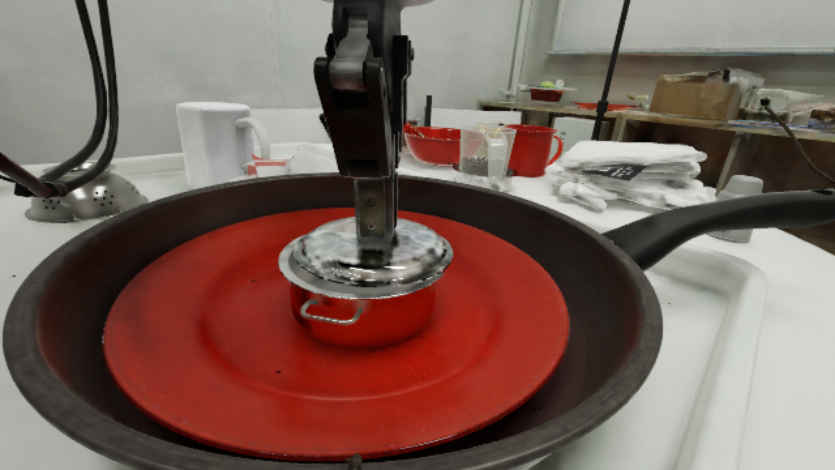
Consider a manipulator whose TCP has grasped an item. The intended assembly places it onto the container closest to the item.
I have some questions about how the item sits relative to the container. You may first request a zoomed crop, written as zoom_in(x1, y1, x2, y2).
zoom_in(180, 140, 490, 450)
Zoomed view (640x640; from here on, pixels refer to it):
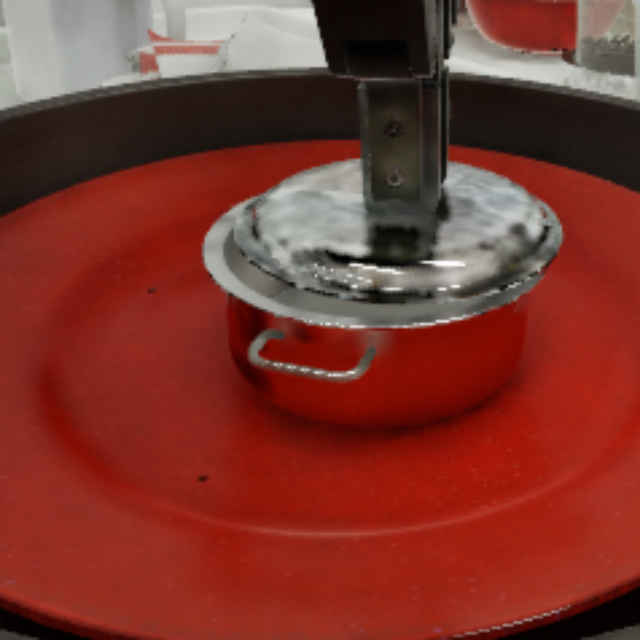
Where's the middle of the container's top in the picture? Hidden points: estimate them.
(382, 236)
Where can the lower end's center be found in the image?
(402, 223)
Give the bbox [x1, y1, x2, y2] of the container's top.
[201, 175, 551, 327]
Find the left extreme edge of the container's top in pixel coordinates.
(205, 234)
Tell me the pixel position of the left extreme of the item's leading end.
(237, 222)
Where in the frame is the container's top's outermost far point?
(385, 174)
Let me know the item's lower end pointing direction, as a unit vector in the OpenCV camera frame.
[-0.06, 0.92, 0.38]
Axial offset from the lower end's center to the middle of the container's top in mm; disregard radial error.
1.4 mm
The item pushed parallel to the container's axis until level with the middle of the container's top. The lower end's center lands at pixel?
(402, 228)
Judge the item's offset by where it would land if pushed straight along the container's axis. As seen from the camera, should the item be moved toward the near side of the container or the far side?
near
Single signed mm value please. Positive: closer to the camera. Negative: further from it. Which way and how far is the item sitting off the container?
-5.8
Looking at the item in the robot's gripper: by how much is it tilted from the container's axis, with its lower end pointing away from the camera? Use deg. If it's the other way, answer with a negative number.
0
